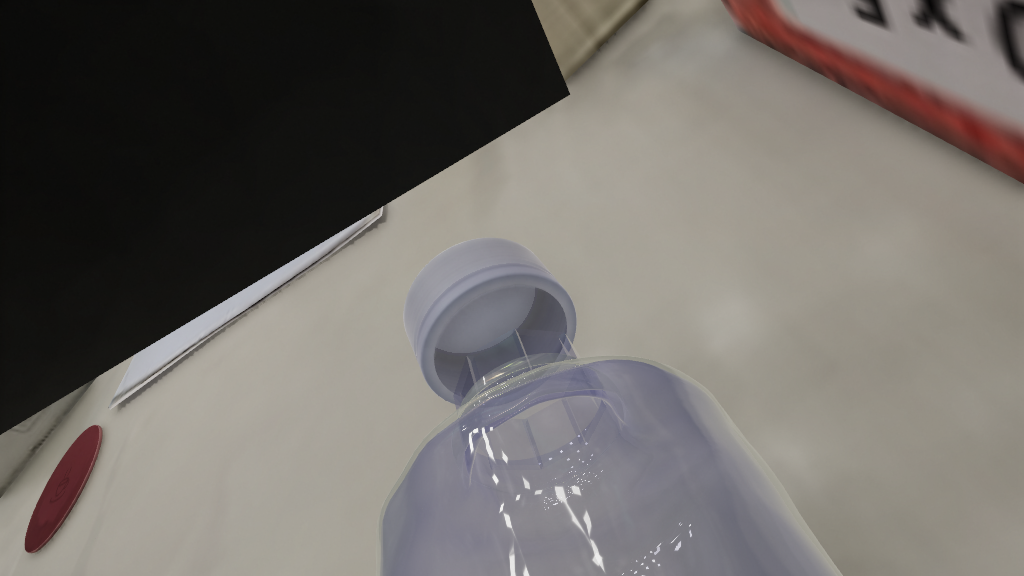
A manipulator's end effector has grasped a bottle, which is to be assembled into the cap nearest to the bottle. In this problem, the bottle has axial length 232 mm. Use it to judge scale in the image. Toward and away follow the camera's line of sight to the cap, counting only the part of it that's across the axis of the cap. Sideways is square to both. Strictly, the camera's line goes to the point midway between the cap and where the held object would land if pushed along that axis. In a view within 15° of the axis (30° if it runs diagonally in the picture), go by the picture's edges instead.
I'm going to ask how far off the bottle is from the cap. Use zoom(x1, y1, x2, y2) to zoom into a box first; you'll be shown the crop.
zoom(320, 176, 720, 576)
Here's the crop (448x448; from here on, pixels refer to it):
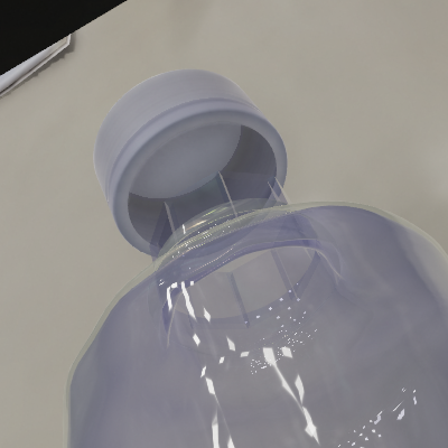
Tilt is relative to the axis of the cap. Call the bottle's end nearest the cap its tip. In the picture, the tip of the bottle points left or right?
right
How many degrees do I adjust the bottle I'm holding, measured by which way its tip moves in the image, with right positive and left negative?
-9°
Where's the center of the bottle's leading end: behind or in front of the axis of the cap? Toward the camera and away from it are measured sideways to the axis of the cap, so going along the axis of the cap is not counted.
Behind
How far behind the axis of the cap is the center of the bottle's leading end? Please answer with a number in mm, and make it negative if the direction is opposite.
7
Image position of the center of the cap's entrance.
(204, 189)
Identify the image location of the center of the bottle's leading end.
(224, 227)
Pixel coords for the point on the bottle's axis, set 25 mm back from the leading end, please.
(269, 354)
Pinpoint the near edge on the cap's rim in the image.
(172, 136)
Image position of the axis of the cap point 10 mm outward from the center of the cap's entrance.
(228, 228)
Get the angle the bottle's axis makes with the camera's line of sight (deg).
47°
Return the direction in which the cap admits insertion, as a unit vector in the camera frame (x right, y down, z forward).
[-0.38, -0.52, 0.77]
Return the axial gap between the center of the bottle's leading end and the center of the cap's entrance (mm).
3 mm
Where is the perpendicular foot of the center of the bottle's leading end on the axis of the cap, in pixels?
(211, 200)
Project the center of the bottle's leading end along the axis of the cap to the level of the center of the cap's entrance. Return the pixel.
(217, 216)
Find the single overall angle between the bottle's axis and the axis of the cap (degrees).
9°
